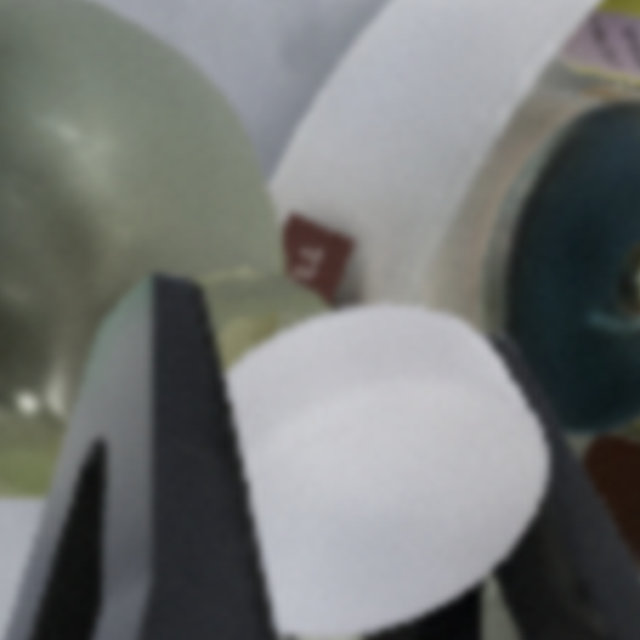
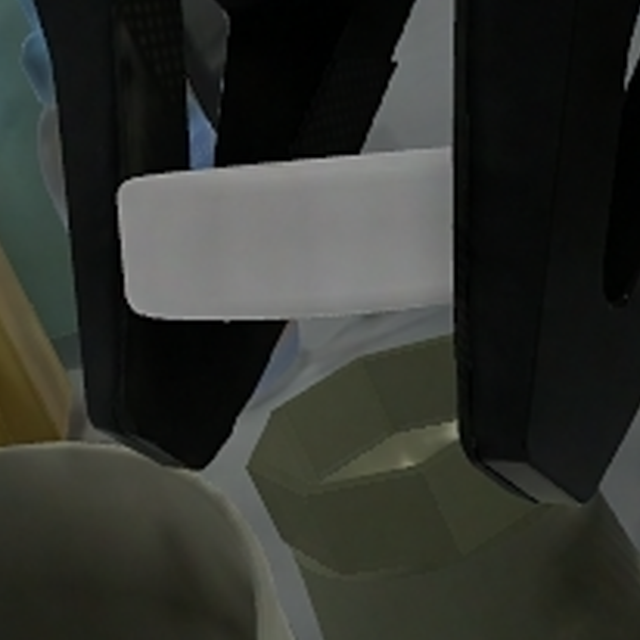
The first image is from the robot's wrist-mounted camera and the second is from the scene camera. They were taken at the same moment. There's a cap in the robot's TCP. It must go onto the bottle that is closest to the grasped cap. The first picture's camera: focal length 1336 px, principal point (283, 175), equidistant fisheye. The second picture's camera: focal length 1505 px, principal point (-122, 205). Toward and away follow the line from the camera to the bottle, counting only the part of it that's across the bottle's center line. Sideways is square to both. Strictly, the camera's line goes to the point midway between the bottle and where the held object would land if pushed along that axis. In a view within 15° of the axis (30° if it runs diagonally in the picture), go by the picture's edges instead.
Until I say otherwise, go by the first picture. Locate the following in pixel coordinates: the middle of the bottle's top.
(267, 415)

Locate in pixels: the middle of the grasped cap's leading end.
(344, 435)

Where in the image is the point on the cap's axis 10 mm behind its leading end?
(378, 513)

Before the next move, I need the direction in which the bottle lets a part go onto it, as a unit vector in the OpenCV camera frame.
[-0.52, -0.20, 0.83]

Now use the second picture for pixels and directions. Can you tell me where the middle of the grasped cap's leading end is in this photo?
(316, 300)

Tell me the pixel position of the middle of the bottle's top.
(387, 409)

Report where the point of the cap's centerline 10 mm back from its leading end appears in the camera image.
(305, 181)

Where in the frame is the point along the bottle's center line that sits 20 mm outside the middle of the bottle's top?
(291, 207)

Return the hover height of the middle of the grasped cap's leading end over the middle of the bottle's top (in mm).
12.4 mm

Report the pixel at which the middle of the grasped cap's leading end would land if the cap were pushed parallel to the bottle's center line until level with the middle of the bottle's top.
(375, 425)

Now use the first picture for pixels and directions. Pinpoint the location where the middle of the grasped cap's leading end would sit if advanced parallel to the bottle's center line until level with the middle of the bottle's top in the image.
(274, 391)

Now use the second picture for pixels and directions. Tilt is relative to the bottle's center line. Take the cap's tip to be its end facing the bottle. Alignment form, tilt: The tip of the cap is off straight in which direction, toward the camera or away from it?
The tip is off straight by 14° toward the camera.

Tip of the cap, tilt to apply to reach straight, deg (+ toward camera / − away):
-14°

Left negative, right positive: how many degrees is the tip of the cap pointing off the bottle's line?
-20°

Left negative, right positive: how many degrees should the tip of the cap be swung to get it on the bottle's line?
20°

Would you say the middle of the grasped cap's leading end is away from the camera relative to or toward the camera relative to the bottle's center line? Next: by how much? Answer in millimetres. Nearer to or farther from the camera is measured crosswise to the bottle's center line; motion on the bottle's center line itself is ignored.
toward, 2.2 mm

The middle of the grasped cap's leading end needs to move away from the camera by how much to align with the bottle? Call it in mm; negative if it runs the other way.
2.2

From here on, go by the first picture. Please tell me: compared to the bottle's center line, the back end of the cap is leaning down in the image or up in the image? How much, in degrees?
down, 24°

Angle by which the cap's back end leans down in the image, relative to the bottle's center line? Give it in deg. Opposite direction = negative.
24
